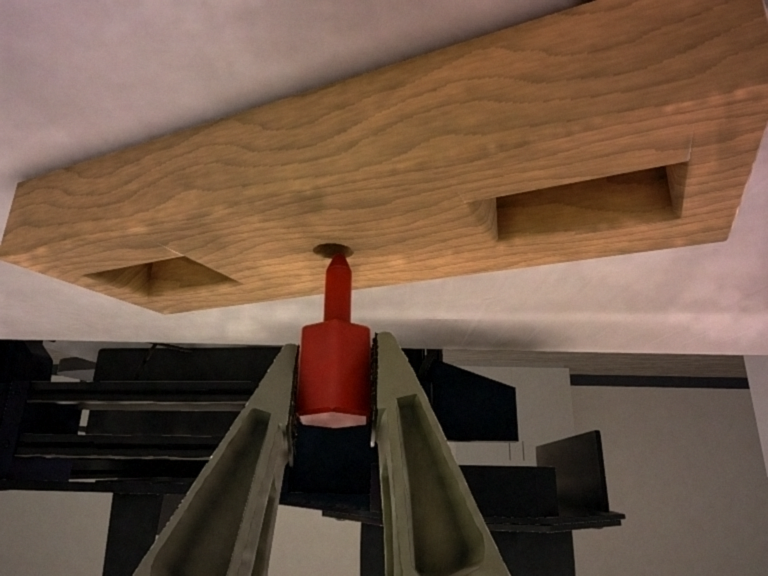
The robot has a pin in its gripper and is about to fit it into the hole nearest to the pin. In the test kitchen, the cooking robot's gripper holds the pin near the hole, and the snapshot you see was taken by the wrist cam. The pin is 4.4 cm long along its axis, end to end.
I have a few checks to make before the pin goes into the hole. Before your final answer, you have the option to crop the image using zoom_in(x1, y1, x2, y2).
zoom_in(240, 180, 420, 360)
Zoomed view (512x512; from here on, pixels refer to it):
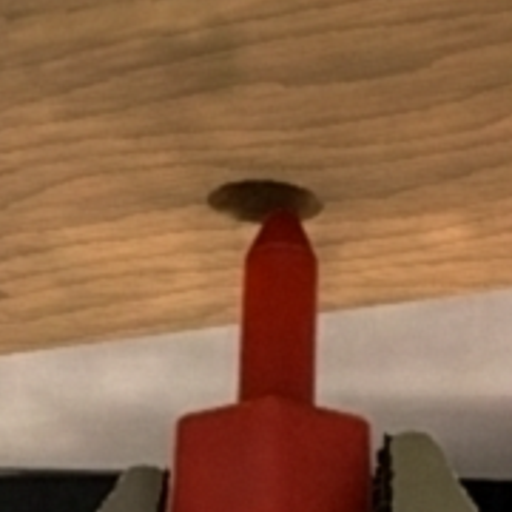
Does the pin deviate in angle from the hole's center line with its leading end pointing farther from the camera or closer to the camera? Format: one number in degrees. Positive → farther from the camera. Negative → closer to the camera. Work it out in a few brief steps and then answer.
If it were straight, the pin would be seen about 68° from end-on
It's seen about 61° from end-on
Its rear end leans 68 - 61 = 7° closer to the camera, so its leading end points farther from the camera
Answer: 7
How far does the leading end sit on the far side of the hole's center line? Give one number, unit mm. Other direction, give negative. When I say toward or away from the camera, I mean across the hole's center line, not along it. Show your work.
Leading end at [282, 215], hole at [265, 203]
Gap along the axis ≈ 1.2 mm
Pushed straight in, it lands at [283, 204]
Its miss has a component of 0.1 px farther from the camera
Scale that way ≈ 4.04 px/mm
Offset = 0.1 / 4.04 = 0.0 mm
Answer: 0.0
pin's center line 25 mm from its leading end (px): [274, 465]
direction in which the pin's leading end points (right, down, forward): [-0.01, -0.90, 0.44]
